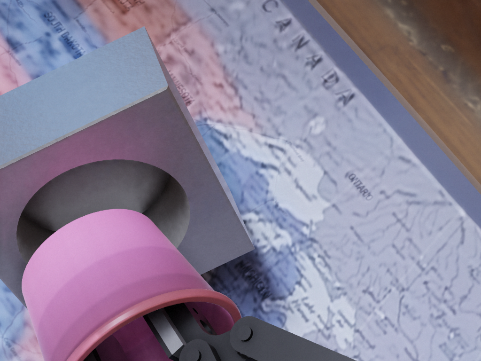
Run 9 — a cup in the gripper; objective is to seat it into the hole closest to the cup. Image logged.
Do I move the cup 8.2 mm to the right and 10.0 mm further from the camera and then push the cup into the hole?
Not yet. That move goes the wrong way. Swing the cup's tail end 13° to the left and 5° nearer to the camera, pivoting on its leading end. Move the cup 8.2 mm to the right and 10.0 mm nearer to the camera. Then slide it straight in.
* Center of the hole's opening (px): (105, 227)
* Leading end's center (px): (92, 264)
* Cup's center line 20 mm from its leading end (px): (113, 301)
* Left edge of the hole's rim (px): (18, 249)
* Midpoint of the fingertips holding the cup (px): (126, 324)
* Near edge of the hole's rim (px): (90, 162)
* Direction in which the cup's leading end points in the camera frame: [-0.49, -0.63, 0.60]
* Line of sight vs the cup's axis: 52°
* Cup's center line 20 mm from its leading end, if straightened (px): (101, 303)
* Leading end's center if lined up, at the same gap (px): (109, 240)
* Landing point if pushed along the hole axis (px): (89, 251)
